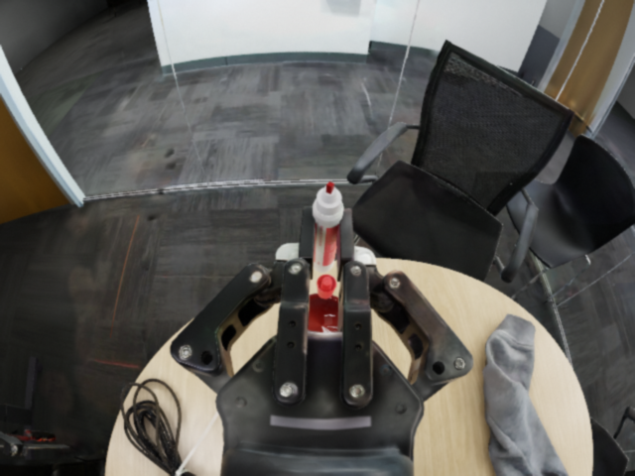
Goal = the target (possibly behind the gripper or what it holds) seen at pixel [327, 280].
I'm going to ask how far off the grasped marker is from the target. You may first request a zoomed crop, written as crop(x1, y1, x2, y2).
crop(270, 220, 370, 320)
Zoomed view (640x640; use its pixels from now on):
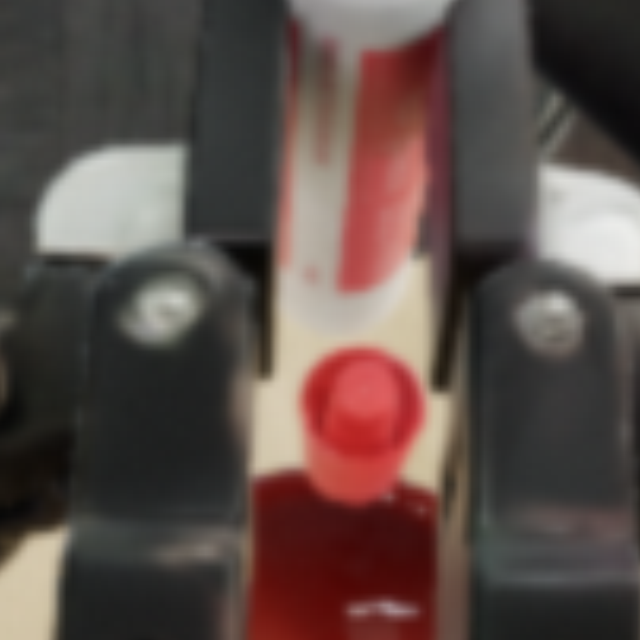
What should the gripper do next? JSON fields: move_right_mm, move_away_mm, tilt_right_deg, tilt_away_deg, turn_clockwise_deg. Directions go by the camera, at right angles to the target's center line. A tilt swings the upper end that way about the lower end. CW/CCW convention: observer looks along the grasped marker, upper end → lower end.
{"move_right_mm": 6.1, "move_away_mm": 1.0, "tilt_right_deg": 0, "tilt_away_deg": 9, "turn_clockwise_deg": 0}
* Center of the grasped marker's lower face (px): (336, 270)
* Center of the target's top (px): (365, 388)
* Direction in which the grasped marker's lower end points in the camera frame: [-0.02, 0.41, 0.91]
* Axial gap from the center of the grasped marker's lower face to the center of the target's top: 36.0 mm
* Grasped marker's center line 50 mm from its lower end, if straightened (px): (361, 43)
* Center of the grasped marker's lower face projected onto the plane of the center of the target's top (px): (322, 388)
